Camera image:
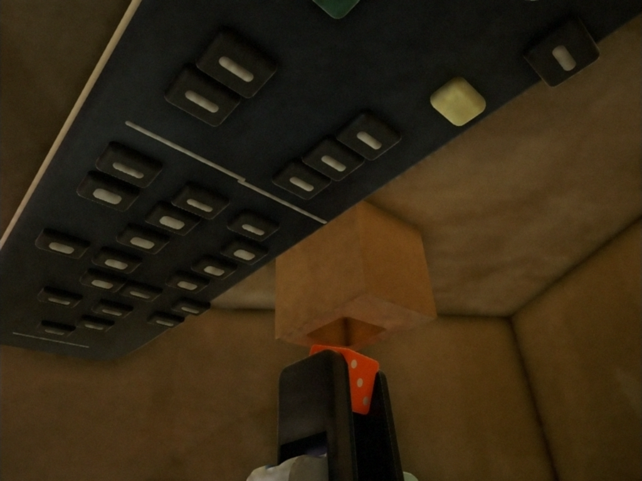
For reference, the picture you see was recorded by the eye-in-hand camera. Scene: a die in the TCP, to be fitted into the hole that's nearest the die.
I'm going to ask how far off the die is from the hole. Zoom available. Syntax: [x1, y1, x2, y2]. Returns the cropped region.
[250, 260, 420, 430]
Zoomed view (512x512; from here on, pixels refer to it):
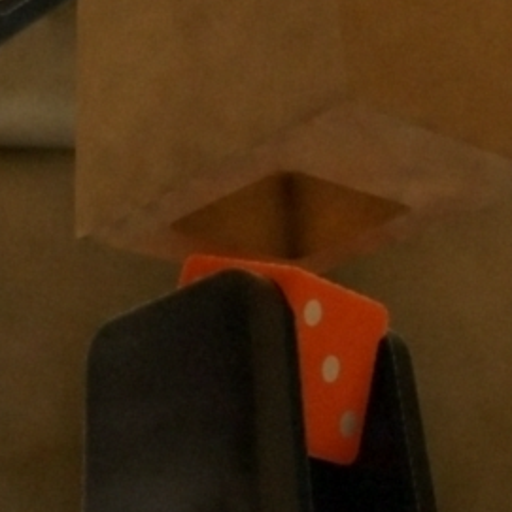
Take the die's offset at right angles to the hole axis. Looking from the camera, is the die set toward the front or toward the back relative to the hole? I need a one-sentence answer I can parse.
It is set toward the back.
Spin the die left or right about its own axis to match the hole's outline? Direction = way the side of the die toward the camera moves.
left
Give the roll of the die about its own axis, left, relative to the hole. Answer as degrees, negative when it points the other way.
-7
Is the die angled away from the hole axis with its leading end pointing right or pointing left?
right
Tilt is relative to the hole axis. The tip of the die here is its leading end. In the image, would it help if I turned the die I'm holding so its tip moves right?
No
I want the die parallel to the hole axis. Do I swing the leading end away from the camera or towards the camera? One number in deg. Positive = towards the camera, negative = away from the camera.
-11
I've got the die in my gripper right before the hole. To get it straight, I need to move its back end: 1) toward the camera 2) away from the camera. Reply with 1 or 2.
1
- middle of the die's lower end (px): (288, 278)
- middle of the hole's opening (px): (289, 218)
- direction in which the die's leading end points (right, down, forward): [0.25, -0.90, 0.35]
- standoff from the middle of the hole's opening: 4 mm
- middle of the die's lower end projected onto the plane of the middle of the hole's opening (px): (285, 237)
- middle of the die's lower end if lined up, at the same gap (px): (292, 259)
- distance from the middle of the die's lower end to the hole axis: 5 mm
